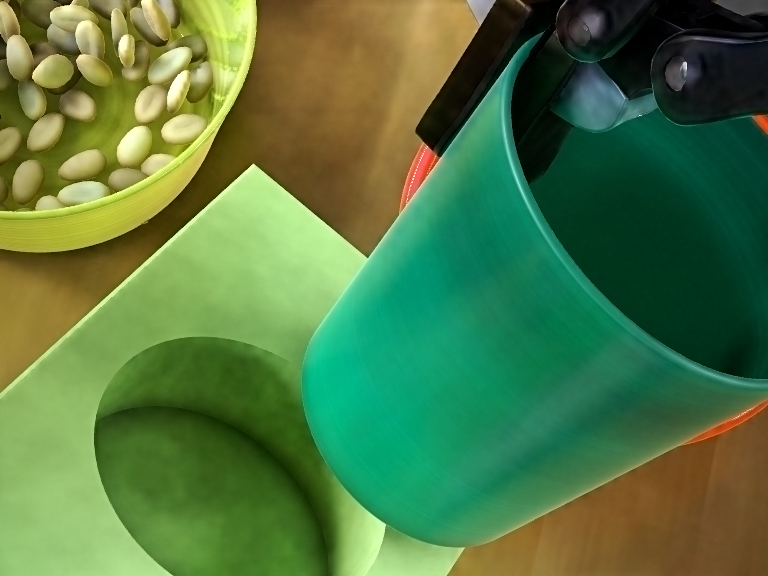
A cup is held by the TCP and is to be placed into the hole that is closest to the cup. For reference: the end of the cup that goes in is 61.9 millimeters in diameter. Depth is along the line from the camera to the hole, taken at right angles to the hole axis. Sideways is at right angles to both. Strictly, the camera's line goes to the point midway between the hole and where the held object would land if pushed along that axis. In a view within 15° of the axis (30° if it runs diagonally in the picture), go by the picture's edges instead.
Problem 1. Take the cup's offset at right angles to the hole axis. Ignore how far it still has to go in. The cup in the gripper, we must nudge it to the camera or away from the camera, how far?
To the camera, 27.9 mm.

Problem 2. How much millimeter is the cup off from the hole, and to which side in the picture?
20.3 mm to the right

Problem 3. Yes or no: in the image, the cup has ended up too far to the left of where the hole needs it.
No

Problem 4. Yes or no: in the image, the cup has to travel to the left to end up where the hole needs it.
Yes

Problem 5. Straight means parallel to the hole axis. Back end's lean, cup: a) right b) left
a

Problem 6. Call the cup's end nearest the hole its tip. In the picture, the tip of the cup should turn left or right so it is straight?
right

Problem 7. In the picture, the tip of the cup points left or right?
left
